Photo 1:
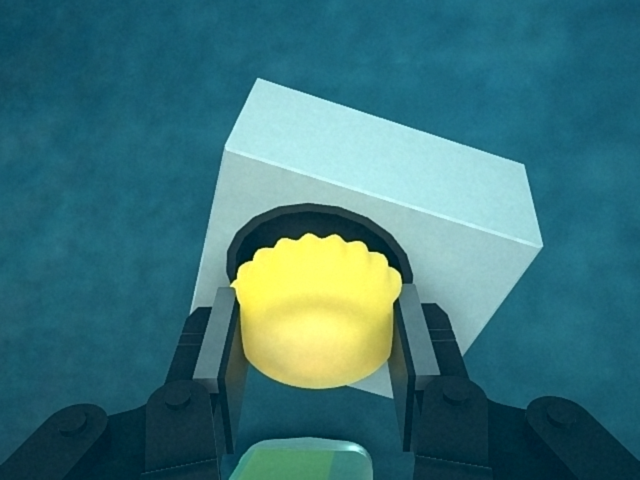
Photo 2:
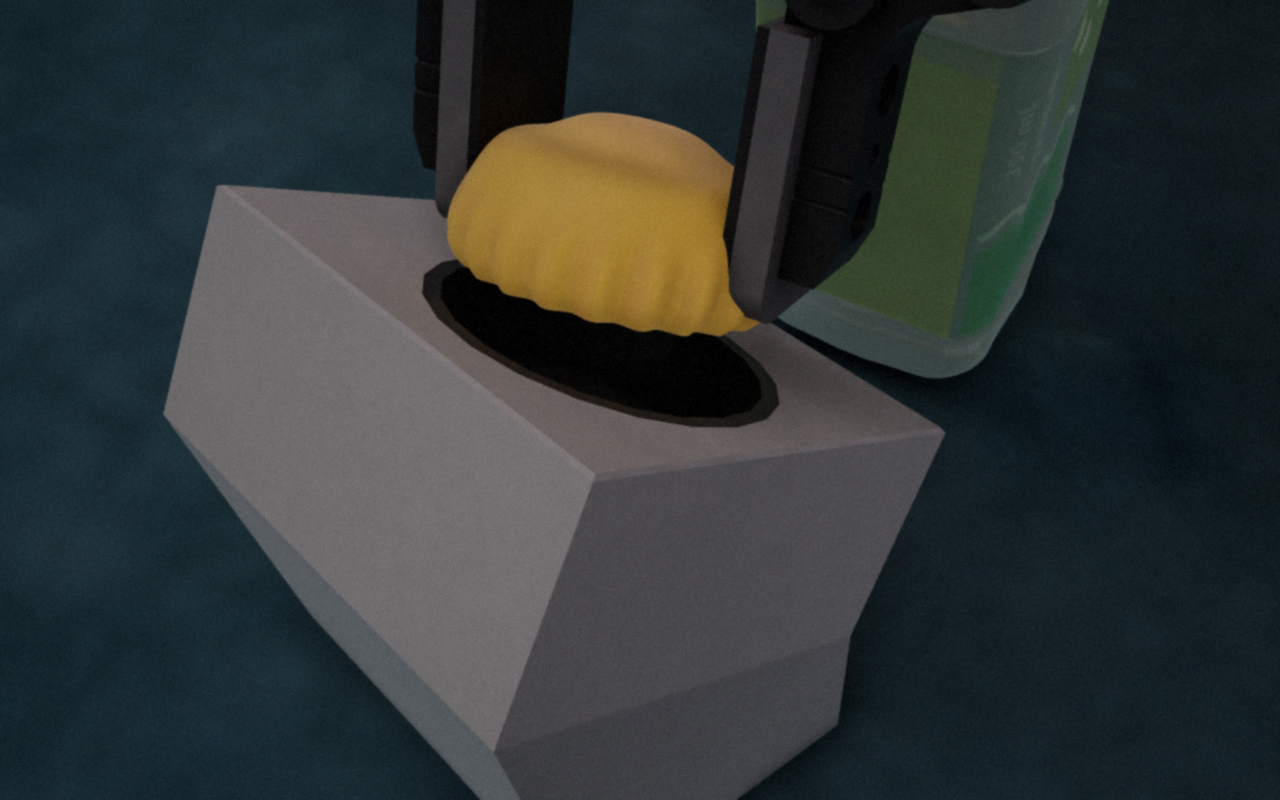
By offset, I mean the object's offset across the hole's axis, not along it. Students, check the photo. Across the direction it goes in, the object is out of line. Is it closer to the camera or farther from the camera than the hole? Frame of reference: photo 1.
Closer
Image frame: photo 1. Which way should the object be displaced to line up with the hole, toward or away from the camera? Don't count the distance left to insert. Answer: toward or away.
away
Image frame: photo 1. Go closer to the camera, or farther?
Farther.
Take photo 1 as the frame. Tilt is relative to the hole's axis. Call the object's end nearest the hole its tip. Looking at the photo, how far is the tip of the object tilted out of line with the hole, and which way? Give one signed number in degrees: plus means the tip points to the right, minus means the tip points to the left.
-7°
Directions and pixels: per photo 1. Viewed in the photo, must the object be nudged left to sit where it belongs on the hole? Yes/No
Yes
